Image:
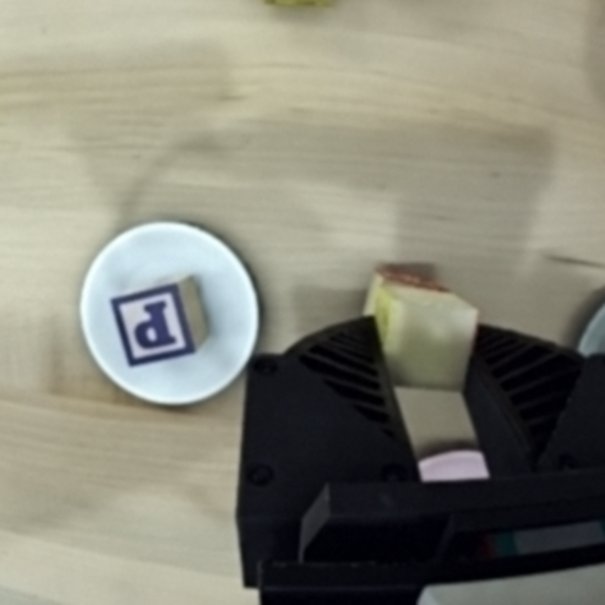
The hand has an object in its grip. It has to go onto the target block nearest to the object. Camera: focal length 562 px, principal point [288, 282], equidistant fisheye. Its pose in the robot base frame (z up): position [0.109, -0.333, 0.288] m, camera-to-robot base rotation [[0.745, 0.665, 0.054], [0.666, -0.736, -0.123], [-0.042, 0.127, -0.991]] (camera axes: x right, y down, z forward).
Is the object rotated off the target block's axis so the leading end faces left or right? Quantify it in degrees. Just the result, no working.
Left, 3°
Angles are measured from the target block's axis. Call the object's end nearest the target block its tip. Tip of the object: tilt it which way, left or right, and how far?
3° to the right
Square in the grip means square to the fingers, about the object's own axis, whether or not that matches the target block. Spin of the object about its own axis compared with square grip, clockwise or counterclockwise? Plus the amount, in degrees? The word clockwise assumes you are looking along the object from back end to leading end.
Clockwise, 6°
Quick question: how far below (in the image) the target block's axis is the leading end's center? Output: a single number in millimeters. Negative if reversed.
0
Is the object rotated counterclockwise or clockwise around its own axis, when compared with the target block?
Counterclockwise
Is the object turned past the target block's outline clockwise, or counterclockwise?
counterclockwise
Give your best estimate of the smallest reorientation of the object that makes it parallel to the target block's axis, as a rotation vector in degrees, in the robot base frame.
[0, -4, 0]
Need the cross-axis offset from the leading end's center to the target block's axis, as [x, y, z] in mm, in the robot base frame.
[0.4, 0.6, 0.0]
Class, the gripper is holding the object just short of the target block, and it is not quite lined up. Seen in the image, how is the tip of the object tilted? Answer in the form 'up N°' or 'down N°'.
up 2°
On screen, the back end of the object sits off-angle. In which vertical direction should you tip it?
Up
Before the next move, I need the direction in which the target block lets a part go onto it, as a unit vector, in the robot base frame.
[0.00, 0.00, -1.00]
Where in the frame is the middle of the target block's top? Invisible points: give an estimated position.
[408, 321]
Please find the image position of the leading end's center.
[410, 326]
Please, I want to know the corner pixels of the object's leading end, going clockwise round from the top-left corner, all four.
[377, 283], [455, 293], [441, 366], [365, 359]
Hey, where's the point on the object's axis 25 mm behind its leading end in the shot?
[427, 344]
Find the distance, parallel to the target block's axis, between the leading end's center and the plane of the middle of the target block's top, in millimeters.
Hard to tell from nearly end-on: about 1 to 24 mm. A side view would settle it.
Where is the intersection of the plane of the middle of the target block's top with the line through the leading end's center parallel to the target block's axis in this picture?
[407, 321]
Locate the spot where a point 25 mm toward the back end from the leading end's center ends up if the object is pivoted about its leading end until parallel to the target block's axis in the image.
[423, 341]
